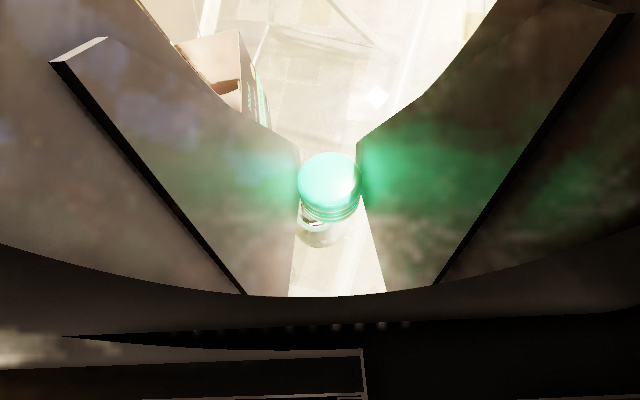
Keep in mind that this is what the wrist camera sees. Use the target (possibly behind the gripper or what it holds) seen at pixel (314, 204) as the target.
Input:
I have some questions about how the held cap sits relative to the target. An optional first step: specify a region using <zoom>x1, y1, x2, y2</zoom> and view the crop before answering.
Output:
<zoom>260, 140, 400, 280</zoom>
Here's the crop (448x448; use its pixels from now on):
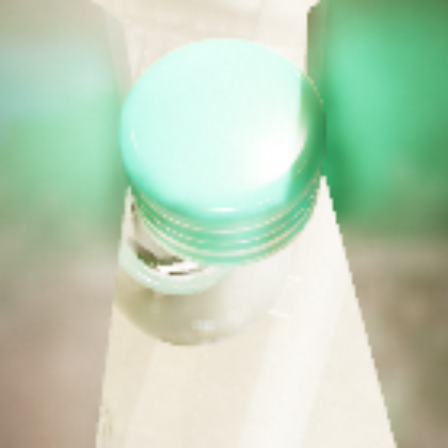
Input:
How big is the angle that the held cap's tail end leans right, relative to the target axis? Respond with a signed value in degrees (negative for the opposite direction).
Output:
-0.7
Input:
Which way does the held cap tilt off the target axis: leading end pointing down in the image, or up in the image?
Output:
down
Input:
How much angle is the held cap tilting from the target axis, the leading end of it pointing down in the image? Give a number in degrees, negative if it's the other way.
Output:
+16.4
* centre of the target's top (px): (173, 205)
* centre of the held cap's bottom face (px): (224, 180)
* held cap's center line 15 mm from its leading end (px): (222, 124)
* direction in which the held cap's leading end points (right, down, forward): [0.06, 0.44, 0.90]
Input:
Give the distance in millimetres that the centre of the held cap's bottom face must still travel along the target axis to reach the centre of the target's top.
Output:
Can't tell exactly from nearly end-on: roughly 10 to 24 mm. A look from the side would settle it.
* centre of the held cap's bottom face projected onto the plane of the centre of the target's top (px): (225, 201)
